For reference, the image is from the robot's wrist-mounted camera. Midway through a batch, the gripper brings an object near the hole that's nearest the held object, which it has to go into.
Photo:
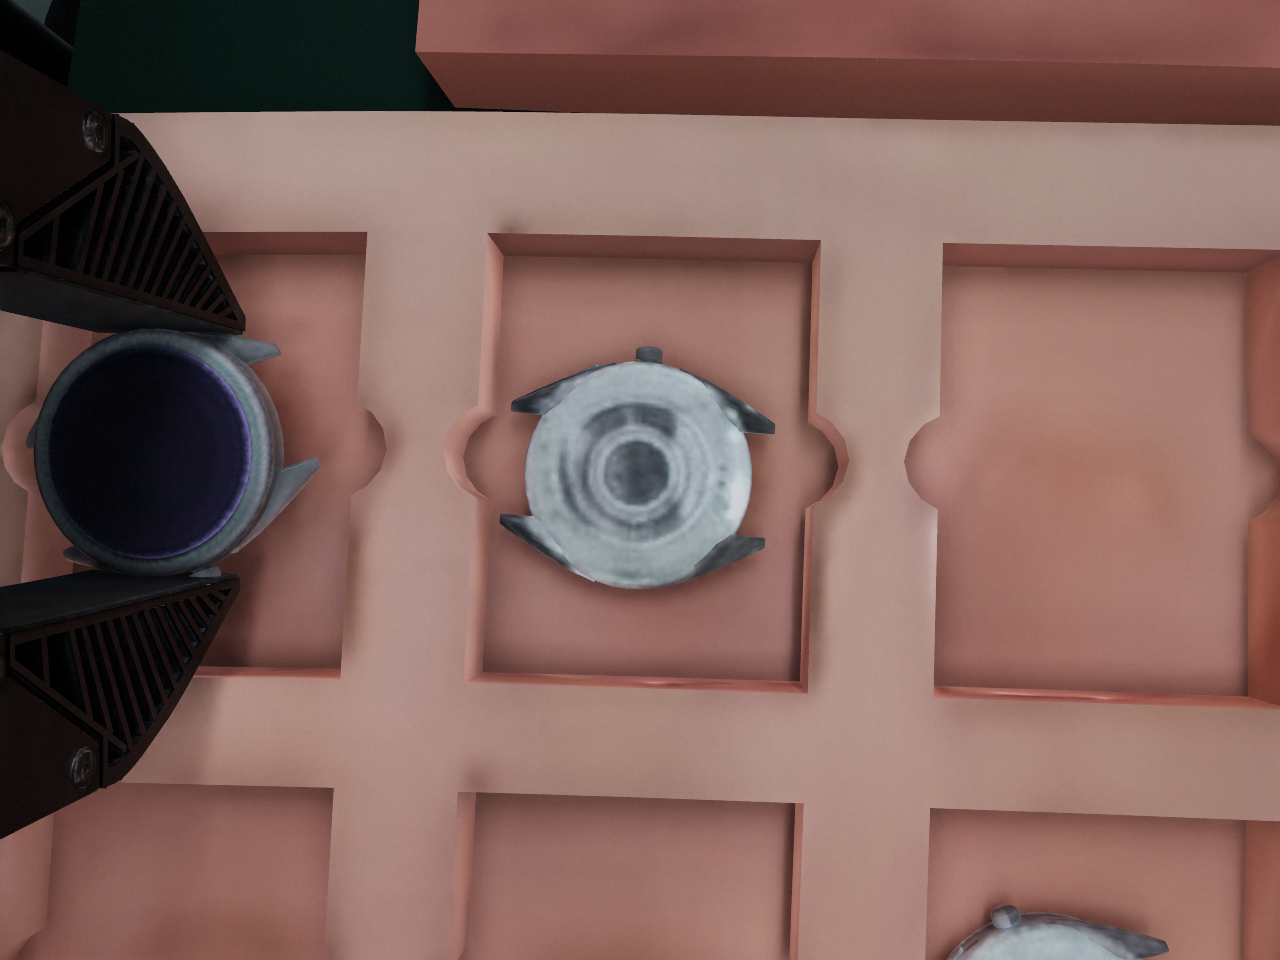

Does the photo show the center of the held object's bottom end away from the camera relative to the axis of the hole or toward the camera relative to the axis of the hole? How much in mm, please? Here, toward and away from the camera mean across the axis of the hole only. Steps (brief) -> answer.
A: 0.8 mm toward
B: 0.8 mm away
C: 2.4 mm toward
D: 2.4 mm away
Leading end at (178, 453), hole at (192, 452)
Gap along the axis ≈ 3.5 mm
Pushed straight in, it lands at (187, 454)
Its miss has a component of 4.5 px away from the camera
Scale that way ≈ 5.41 px/mm
Offset = 4.5 / 5.41 = 0.8 mm
So: B
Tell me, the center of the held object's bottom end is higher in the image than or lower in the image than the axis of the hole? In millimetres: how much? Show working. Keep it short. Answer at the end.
Leading end at (178, 453), hole at (192, 452)
Gap along the axis ≈ 3.5 mm
Pushed straight in, it lands at (187, 454)
Its miss has a component of 3.5 px down in the image
Scale that way ≈ 5.59 px/mm
Offset = 3.5 / 5.59 = 0.6 mm
So: lower, 0.6 mm
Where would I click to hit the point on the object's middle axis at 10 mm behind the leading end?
(147, 452)
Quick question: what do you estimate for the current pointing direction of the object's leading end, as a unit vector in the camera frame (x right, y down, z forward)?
[0.08, -0.01, 1.00]
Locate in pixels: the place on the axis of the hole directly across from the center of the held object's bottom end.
(183, 450)
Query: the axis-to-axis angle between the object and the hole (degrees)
4 degrees
